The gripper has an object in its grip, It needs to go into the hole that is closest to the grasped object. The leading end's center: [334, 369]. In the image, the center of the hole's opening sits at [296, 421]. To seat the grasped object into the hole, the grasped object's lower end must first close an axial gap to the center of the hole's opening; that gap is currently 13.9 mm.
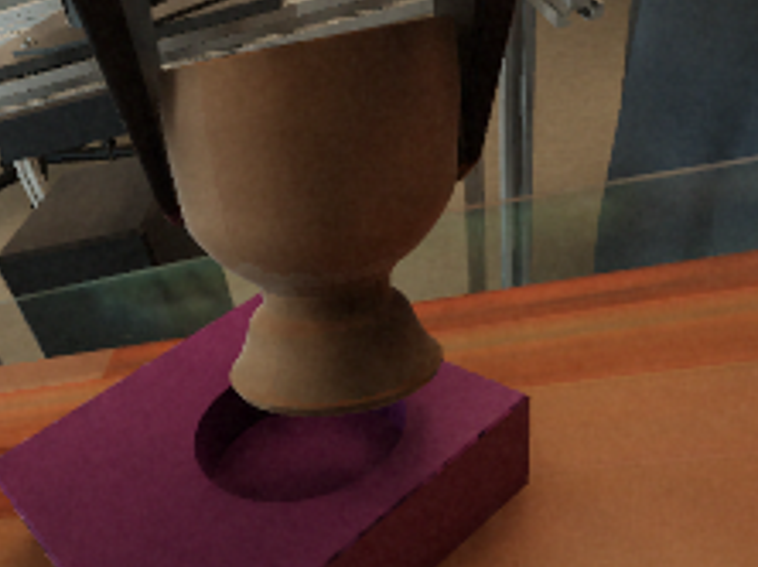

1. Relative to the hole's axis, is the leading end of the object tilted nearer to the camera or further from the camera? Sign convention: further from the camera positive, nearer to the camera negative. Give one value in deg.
-12

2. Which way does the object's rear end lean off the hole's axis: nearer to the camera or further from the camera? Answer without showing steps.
further

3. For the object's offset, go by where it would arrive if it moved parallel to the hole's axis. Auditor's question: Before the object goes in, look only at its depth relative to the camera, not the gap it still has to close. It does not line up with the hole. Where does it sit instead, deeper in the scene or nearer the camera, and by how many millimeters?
Nearer the camera, 3.6 mm

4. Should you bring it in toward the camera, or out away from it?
Out away from it

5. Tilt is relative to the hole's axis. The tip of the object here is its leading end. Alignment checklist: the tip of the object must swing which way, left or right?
right

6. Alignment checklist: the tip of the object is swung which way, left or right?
left

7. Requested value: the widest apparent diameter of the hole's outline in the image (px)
216 px

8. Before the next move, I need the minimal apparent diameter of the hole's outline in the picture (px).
139 px

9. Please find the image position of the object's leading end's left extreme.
[232, 385]

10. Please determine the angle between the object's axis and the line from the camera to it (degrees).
66°

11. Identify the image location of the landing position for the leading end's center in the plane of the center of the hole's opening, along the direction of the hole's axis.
[345, 421]

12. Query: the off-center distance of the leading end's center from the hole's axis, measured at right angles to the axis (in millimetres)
10.7 mm
